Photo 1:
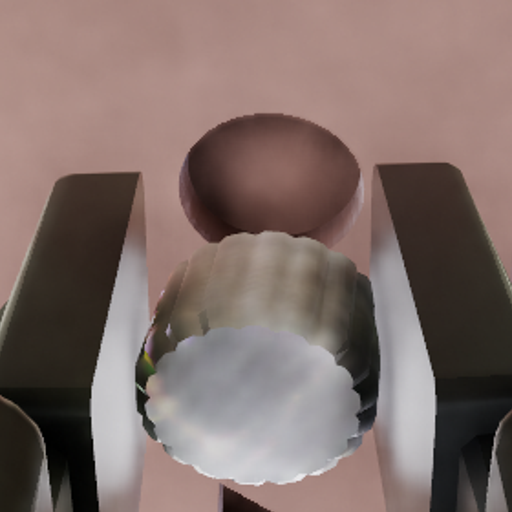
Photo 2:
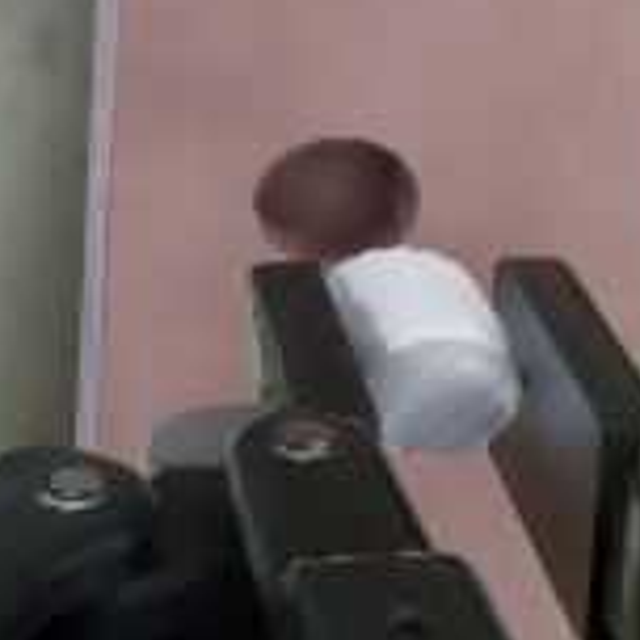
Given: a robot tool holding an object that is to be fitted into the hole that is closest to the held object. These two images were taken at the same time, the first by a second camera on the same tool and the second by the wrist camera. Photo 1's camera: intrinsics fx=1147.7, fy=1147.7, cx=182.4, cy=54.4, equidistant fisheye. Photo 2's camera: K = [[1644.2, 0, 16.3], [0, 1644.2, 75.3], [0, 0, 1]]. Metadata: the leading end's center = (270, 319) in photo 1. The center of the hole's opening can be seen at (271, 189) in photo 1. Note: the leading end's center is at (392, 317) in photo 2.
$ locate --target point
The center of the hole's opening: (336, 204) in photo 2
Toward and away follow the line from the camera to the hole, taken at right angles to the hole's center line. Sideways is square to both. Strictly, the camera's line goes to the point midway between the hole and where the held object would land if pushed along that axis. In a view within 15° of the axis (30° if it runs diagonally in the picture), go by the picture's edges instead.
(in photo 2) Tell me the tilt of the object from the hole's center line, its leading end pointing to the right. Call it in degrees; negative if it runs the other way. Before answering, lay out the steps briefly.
Leading end at (392, 317)
10 mm back along its center line: (419, 365)
If it were straight, that would be at (417, 365)
The difference has a component of 2.2 px to the right
At about 10.33 px/mm, that's 2.2 / 10.33 = 0.2 mm
Its tail end leans asin(0.2 / 10) = 1° that way, so its leading end points to the left
Answer: -1
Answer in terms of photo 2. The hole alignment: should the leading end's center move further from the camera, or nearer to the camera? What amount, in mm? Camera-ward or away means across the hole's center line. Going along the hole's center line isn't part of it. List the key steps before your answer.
Photo 2: leading end at (392, 317), hole at (336, 204)
Photo 1: leading end at (270, 319), hole at (271, 189)
Let g be the gap along the axis, d the offset away from photo 2's camera, and s the offset to the right in photo 2
s ≈ -0.3 mm
In photo 2 it looks 12.9 mm out along the axis: 0.45 g + 0.89 d = 12.9
In photo 1 it looks 10.8 mm out along the axis: 0.3 g - 0.79 d + 0.54 s = 10.8
Solving: g = 32.0 mm, d = -1.7 mm
Answer: further, 1.7 mm
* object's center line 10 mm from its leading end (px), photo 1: (262, 372)
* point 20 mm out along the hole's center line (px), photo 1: (263, 252)
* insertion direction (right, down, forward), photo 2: [-0.03, -0.33, 0.94]
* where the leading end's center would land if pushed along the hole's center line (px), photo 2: (327, 193)
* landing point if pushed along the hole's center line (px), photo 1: (281, 202)
